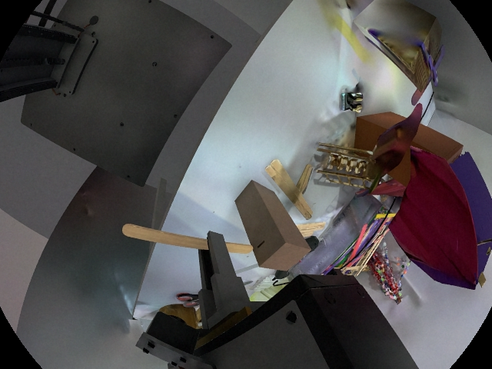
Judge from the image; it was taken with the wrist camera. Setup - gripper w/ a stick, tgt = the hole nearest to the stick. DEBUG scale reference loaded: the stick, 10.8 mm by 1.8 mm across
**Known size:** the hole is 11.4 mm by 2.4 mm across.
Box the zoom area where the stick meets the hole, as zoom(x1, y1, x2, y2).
zoom(190, 200, 290, 300)
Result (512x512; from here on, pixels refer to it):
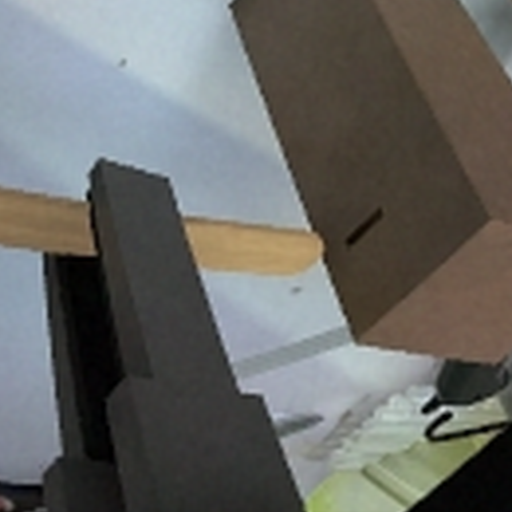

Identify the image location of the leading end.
(318, 255)

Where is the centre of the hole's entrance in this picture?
(363, 228)

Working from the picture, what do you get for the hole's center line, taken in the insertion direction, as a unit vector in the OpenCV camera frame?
[0.76, 0.39, 0.52]

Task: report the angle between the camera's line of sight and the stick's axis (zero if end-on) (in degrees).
47 degrees

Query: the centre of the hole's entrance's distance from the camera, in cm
19.2 cm

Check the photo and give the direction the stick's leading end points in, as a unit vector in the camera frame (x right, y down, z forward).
[0.75, 0.28, 0.59]

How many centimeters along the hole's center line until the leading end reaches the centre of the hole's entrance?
0.3 cm

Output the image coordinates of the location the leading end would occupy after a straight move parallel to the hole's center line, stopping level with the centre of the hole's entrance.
(328, 258)

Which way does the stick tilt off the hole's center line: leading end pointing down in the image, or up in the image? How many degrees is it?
up, 7 degrees

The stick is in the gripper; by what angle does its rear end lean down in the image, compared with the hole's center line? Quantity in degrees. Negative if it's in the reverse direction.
7

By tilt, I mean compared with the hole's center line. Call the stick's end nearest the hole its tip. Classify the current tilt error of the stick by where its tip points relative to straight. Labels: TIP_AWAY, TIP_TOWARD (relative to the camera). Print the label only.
TIP_AWAY

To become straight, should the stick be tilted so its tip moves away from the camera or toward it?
It should be tilted so its tip moves toward the camera.

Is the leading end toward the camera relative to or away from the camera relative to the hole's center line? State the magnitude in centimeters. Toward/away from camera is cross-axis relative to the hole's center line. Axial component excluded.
away, 0.8 cm

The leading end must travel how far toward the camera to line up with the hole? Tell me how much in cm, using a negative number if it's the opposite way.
0.8

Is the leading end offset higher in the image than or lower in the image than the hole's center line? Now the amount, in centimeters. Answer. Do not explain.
lower, 0.7 cm

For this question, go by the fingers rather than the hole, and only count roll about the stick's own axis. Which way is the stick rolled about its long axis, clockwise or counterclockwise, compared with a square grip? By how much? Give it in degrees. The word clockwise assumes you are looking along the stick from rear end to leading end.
counterclockwise, 7 degrees

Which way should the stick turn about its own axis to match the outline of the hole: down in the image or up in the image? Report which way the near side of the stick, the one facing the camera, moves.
down
